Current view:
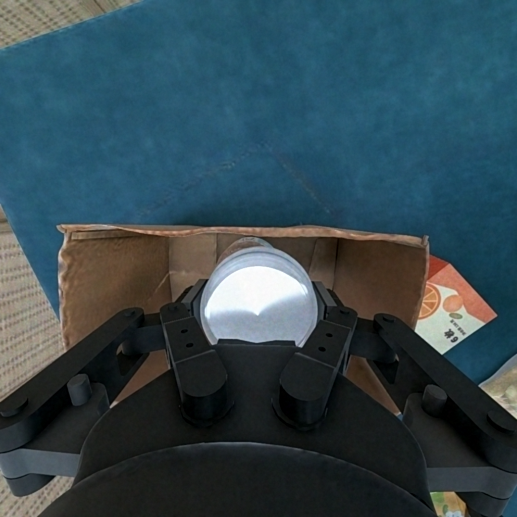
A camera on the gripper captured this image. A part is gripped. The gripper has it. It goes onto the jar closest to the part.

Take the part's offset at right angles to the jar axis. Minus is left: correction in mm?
-12.9 mm

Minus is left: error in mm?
12.9 mm

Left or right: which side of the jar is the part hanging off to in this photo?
right

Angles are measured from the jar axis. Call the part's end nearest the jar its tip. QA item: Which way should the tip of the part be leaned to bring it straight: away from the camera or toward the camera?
The tip should be leaned 7° toward the camera.

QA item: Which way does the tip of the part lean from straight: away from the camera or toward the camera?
The tip leans 7° away from the camera.

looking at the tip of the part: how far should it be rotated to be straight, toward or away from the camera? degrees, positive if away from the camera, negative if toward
-7°

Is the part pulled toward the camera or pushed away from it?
pulled

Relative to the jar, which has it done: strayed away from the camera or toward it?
toward

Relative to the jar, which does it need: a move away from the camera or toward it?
away
